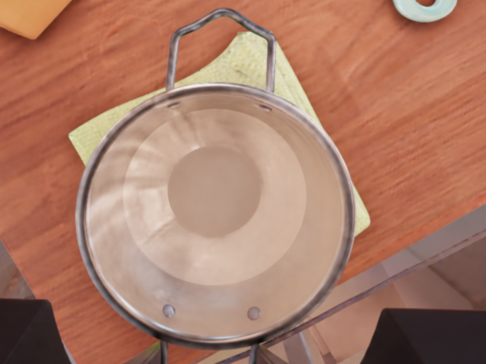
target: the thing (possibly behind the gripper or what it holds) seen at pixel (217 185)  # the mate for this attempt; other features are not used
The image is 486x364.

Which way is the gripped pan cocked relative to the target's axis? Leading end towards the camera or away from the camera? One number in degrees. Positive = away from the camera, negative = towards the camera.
-3.4

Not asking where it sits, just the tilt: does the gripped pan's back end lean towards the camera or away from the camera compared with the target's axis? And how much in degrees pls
away, 3.4°

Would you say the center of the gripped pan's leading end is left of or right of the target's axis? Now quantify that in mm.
left, 1.1 mm
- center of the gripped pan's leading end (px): (215, 190)
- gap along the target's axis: 5.0 mm
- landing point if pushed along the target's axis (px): (214, 186)
